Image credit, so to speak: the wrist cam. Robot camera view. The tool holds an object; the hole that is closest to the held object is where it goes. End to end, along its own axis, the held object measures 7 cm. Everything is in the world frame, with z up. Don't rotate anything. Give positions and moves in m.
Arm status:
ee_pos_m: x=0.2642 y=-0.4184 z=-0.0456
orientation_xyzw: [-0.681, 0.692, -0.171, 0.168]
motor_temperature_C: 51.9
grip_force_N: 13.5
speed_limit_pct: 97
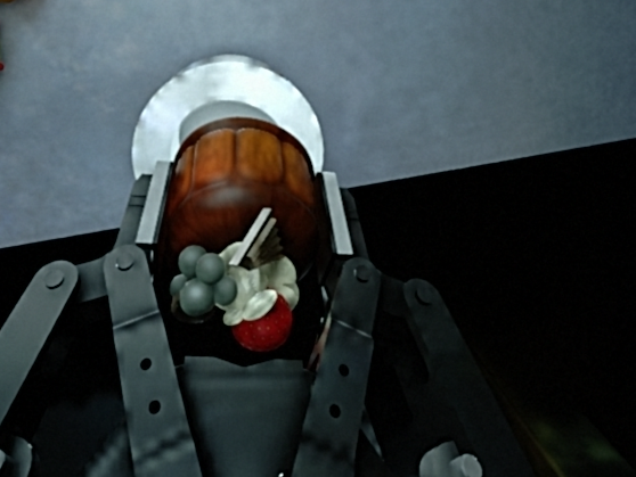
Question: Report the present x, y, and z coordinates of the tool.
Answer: x=0.2642 y=-0.4184 z=-0.0456
